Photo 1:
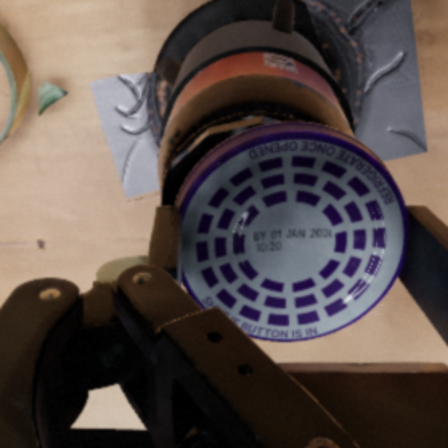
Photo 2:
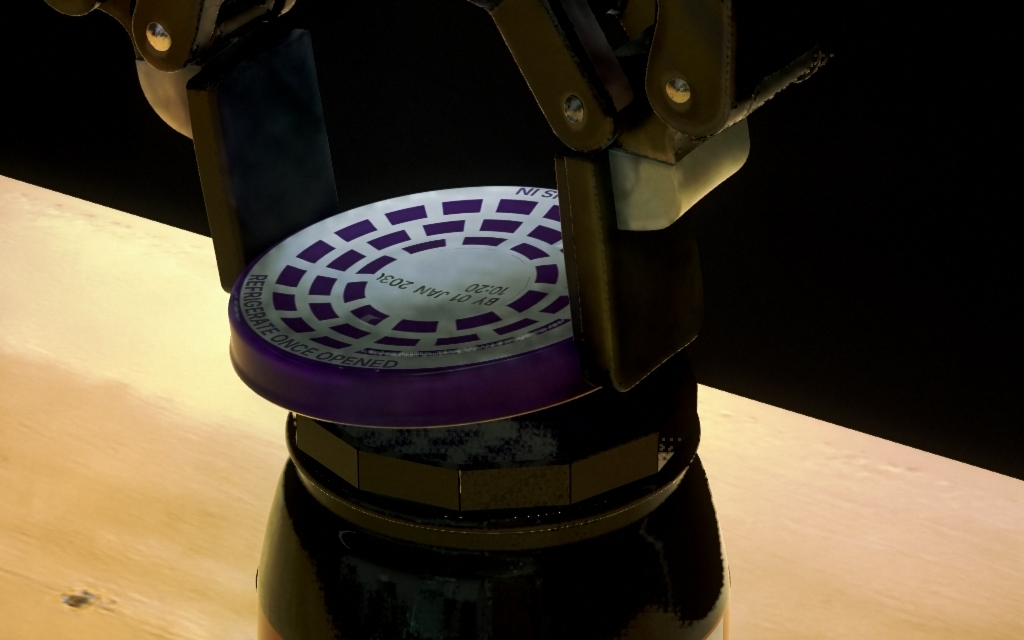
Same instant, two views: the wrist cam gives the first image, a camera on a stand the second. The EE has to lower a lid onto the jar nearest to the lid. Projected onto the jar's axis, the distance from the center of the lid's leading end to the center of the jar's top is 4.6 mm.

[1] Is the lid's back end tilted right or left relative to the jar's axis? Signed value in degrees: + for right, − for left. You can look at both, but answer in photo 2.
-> -6
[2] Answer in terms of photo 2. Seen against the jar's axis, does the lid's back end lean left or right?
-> Left
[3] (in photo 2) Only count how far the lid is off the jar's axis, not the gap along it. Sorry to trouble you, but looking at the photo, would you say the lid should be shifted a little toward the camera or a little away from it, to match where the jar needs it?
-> toward
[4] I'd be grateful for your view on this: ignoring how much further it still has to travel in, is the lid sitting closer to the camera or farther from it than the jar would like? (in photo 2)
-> farther
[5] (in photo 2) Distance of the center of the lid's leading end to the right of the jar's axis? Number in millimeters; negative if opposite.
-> -5.3
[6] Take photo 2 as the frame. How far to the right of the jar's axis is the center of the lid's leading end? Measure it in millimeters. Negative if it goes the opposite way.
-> -5.3
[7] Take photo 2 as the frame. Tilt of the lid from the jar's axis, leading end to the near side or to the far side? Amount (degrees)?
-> Near side, 2°
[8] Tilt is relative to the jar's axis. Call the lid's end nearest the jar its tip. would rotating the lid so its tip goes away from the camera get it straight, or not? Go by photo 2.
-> yes
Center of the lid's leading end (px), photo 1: (285, 231)
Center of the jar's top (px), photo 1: (257, 218)
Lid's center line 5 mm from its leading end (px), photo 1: (288, 239)
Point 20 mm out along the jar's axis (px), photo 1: (259, 254)
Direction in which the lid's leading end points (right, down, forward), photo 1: [0.01, -0.33, 0.95]
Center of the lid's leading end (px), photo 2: (455, 325)
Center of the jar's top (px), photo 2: (492, 372)
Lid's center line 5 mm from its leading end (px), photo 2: (451, 295)
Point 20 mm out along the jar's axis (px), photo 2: (491, 249)
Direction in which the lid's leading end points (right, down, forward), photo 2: [0.11, 0.90, 0.42]
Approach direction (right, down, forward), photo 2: [0.01, 0.89, 0.45]
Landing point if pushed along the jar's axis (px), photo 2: (456, 353)
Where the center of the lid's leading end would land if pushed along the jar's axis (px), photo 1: (284, 223)
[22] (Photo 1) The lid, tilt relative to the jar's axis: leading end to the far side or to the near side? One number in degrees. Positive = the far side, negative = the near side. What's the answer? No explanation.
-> +2
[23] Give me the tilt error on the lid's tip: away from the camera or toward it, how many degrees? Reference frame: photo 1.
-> Away from the camera, 2°
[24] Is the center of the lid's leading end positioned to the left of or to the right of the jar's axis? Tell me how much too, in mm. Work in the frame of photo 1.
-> Right, 7.7 mm
